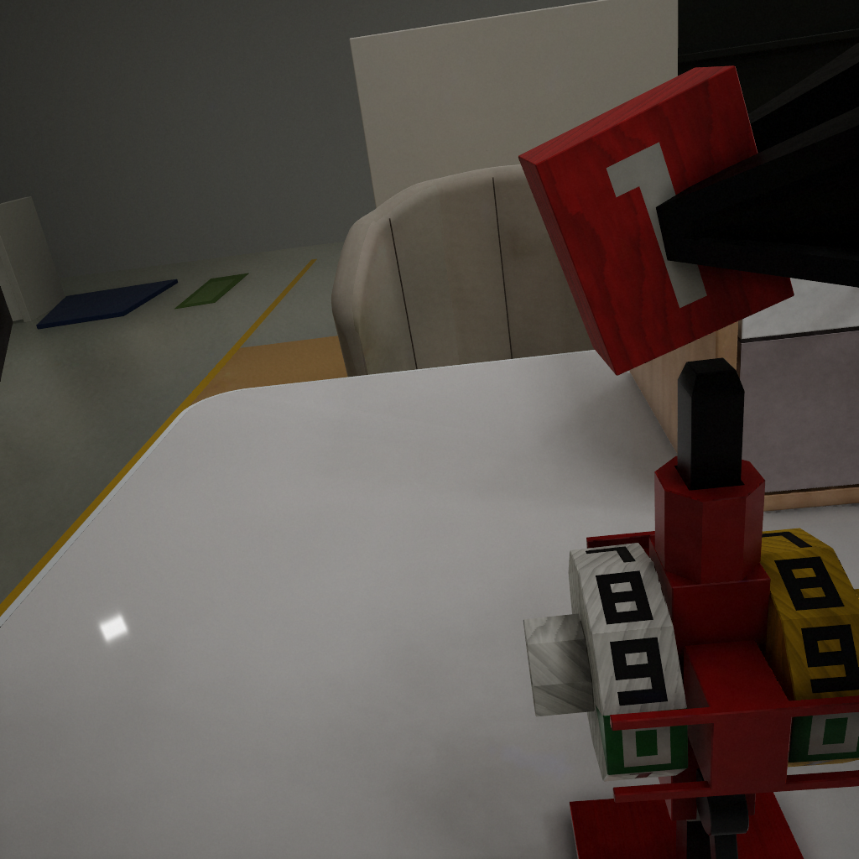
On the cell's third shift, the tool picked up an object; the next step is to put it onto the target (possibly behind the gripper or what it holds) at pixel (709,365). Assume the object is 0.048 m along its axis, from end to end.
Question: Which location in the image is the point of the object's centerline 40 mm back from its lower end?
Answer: (631, 152)
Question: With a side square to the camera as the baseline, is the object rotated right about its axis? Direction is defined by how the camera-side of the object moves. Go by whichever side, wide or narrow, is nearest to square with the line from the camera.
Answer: Yes
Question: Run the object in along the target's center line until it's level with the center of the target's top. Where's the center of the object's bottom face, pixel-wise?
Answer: (687, 373)
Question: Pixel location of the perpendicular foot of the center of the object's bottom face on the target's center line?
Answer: (710, 316)
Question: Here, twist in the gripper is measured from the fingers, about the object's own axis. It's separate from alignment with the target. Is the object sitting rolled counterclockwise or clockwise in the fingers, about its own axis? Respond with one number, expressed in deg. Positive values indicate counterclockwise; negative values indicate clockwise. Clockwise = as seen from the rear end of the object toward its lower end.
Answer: 15.4
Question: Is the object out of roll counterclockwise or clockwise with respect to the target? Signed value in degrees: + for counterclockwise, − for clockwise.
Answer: 10.0
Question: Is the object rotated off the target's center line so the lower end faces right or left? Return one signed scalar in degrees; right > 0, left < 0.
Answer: 15.9
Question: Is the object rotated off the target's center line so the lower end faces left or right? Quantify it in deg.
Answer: Right, 15.9°
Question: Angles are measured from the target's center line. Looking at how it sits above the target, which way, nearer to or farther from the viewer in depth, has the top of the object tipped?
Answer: Toward the viewer
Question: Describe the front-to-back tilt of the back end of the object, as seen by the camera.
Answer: Leaning toward the camera
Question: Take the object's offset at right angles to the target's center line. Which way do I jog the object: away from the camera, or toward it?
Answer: away
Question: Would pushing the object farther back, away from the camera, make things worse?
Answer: No
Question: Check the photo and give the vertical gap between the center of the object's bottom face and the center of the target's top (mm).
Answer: 11.9 mm
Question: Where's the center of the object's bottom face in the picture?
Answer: (687, 323)
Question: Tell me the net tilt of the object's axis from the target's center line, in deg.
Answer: 17.8°
